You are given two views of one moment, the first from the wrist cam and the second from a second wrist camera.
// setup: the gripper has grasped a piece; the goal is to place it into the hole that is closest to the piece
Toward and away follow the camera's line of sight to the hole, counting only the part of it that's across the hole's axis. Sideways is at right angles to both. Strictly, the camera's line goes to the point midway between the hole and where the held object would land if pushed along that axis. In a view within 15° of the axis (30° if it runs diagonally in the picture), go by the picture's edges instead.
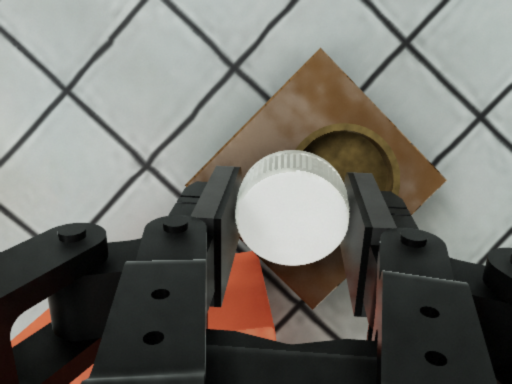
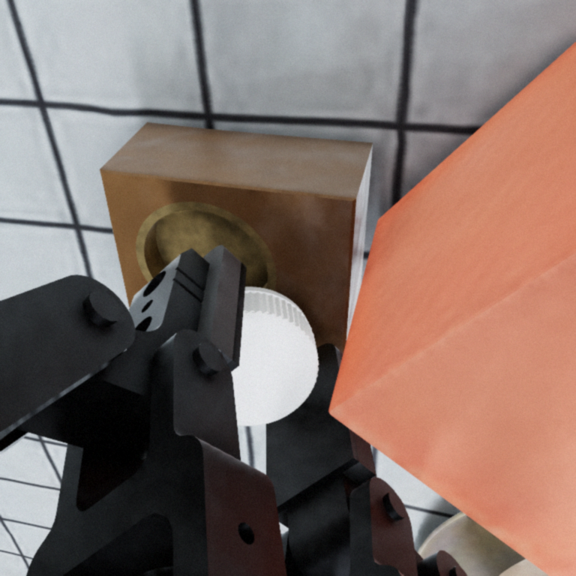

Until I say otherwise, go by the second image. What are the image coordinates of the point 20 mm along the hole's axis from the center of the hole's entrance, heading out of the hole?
(174, 320)
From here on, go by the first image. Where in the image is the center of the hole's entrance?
(343, 181)
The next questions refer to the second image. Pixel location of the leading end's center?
(247, 343)
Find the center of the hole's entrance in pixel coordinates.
(205, 266)
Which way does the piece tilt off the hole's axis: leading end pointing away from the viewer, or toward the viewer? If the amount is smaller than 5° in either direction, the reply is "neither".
away
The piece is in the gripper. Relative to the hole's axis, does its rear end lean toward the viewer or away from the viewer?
toward
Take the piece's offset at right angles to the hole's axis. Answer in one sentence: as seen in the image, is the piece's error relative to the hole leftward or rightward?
Its error is rightward.
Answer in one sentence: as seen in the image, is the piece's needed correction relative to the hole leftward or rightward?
Its needed correction is leftward.
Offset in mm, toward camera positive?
-3.0 mm
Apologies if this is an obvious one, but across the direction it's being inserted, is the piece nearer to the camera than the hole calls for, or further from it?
further
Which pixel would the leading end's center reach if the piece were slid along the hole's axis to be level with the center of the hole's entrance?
(263, 305)
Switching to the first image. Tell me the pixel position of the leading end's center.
(292, 198)
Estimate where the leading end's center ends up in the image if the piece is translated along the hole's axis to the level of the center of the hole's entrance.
(288, 192)
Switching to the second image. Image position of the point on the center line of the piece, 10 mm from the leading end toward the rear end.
(249, 368)
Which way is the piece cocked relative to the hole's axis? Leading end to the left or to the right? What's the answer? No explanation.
left
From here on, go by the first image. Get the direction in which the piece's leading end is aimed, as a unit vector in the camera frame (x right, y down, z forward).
[0.07, -0.46, 0.88]
